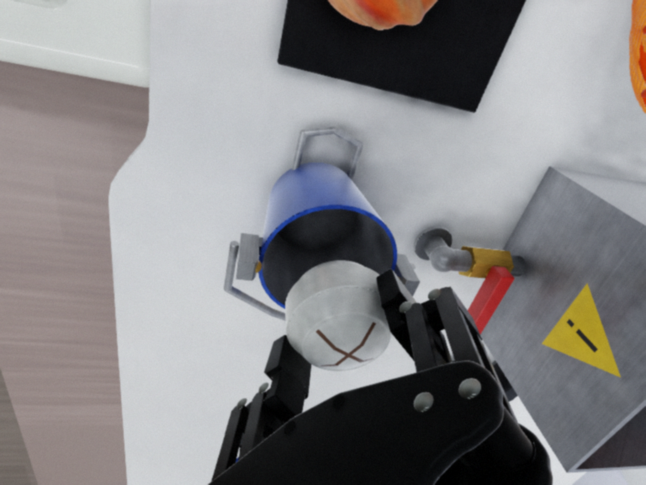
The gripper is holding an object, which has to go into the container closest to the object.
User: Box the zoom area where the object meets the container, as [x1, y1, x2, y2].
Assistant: [200, 150, 440, 390]
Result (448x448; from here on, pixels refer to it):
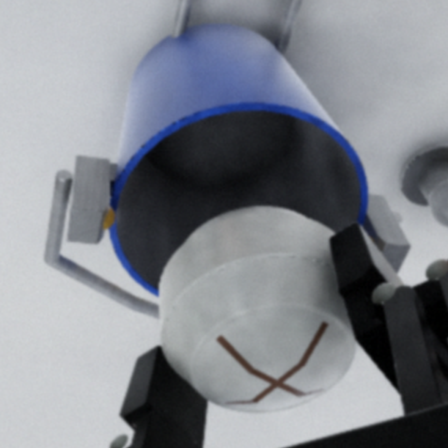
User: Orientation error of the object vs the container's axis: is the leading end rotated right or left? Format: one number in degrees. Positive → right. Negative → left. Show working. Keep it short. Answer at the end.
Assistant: Leading end at (252, 264)
30 mm back along its center line: (274, 367)
If it were straight, that would be at (277, 363)
The difference has a component of 4.1 px left
At about 4.94 px/mm, that's 4.1 / 4.94 = 0.8 mm
Its rear end leans asin(0.8 / 30) = 2° that way, so its leading end points right
Answer: 2
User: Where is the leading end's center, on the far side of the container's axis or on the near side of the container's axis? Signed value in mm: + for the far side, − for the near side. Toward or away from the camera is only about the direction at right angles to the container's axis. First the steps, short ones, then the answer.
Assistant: Leading end at (252, 264), container at (241, 218)
Gap along the axis ≈ 14.4 mm
Pushed straight in, it lands at (243, 227)
Its miss has a component of 8.4 px to the far side
Scale that way ≈ 3.07 px/mm
Offset = 8.4 / 3.07 = 2.7 mm
Answer: 2.7
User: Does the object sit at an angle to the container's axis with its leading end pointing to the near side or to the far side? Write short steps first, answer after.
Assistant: If it were straight, the object would be seen about 43° from end-on
It's seen about 44° from end-on
Its rear end leans 44 - 43 = 1° to the far side, so its leading end points to the near side
Answer: near side
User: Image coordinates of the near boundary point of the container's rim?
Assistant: (214, 114)
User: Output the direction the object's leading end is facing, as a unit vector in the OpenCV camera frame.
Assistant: [-0.12, -0.59, 0.80]
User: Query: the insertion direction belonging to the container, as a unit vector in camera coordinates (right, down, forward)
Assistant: [-0.14, -0.56, 0.82]
